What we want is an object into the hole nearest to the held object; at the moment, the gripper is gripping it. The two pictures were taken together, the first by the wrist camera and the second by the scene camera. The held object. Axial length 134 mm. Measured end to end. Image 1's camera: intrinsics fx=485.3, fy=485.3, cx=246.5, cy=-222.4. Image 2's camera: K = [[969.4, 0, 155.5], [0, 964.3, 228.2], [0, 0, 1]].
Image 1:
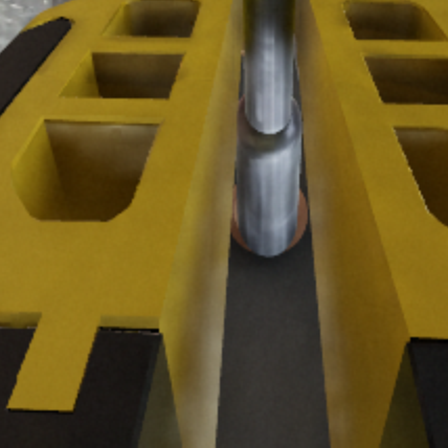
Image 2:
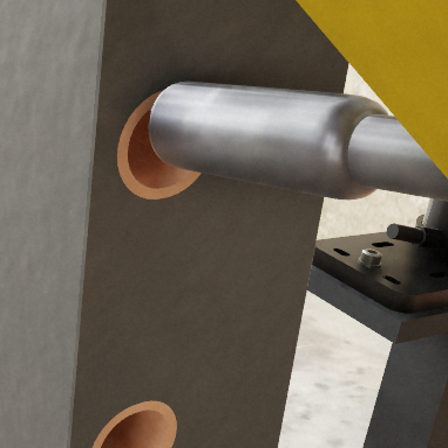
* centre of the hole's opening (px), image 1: (266, 209)
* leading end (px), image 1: (267, 220)
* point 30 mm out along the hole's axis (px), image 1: (266, 103)
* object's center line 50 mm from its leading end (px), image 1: (263, 74)
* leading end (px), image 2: (180, 124)
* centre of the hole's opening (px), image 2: (168, 144)
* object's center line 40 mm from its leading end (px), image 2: (378, 150)
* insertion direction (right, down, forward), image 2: [-0.58, -0.38, 0.73]
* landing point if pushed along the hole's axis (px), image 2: (172, 120)
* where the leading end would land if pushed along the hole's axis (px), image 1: (267, 228)

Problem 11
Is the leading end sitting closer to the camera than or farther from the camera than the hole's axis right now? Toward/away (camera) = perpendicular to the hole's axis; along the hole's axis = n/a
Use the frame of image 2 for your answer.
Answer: closer

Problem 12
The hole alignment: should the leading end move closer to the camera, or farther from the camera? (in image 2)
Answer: farther

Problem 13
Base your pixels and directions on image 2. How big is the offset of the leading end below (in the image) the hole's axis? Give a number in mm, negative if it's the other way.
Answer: -3.7

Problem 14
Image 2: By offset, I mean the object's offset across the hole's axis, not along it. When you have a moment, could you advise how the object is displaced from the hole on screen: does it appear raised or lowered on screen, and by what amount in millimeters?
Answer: Raised, 3.7 mm

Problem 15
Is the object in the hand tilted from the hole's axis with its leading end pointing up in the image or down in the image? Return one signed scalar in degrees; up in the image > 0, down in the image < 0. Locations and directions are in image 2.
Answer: -12

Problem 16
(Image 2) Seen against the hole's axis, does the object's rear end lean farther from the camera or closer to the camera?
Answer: closer

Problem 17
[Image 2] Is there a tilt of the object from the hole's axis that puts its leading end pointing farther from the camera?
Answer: yes
